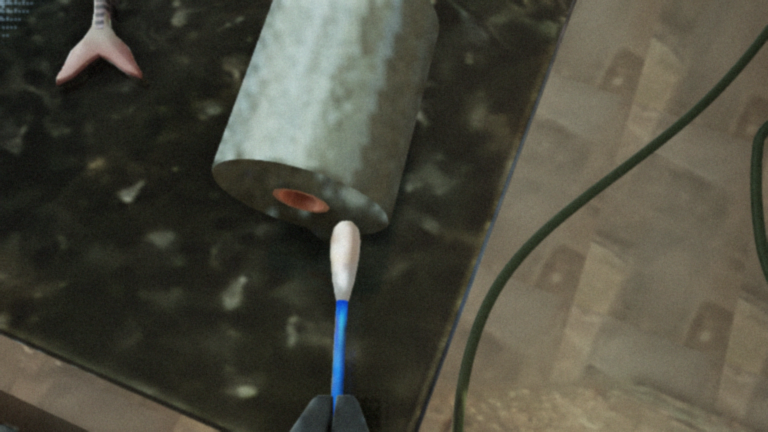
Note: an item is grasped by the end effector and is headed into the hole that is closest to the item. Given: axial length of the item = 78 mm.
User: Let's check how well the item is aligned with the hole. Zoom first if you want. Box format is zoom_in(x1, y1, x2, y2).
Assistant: zoom_in(220, 120, 490, 390)
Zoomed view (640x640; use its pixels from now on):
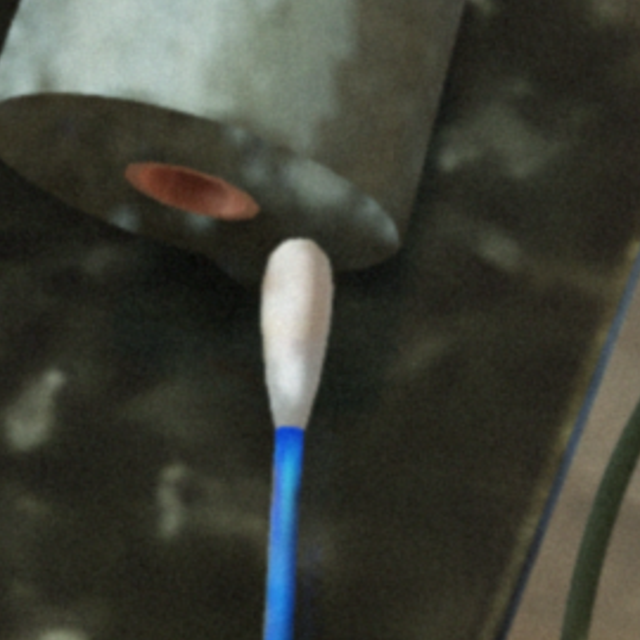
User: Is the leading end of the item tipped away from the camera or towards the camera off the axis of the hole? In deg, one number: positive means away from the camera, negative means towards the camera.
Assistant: 6.9
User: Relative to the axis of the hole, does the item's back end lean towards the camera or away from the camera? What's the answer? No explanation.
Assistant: towards
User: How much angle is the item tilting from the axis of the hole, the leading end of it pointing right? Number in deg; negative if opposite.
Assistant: -11.3
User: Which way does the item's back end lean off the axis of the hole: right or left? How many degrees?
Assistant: right, 11.3°
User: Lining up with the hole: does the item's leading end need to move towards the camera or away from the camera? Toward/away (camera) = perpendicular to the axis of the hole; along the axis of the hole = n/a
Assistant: away
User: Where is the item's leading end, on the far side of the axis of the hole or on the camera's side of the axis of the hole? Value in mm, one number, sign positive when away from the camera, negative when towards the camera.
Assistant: -4.8
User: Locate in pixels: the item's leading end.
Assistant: (300, 241)
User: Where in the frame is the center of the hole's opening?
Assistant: (191, 192)
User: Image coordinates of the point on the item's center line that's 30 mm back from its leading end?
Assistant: (281, 600)
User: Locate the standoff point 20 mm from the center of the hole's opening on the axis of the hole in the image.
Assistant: (124, 409)
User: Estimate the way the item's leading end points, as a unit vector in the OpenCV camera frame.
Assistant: [0.02, -0.92, 0.40]
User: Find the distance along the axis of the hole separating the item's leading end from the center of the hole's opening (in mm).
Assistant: 3.0 mm
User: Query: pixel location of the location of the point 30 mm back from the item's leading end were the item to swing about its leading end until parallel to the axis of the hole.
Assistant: (201, 592)
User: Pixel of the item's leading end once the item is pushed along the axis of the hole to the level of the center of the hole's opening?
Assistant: (309, 209)
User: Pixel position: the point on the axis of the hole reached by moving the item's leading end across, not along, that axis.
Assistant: (182, 223)
